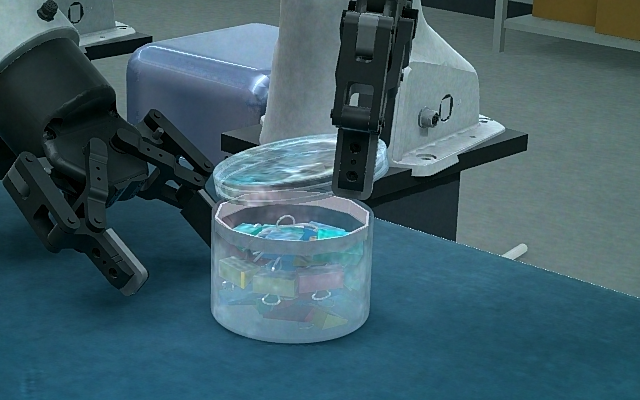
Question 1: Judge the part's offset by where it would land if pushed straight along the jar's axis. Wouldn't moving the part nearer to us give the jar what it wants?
No
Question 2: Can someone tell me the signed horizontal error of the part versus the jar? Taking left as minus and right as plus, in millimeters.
+5.1 mm
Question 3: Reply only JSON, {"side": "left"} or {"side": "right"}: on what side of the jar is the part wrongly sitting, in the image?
{"side": "right"}
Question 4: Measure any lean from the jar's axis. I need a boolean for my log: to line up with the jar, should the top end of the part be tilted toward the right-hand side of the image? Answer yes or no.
yes
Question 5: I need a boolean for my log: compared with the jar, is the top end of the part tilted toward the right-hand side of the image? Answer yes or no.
no
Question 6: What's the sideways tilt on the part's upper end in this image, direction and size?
Left, 10.7°
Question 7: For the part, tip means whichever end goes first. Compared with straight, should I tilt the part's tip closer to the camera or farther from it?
Farther from the camera.
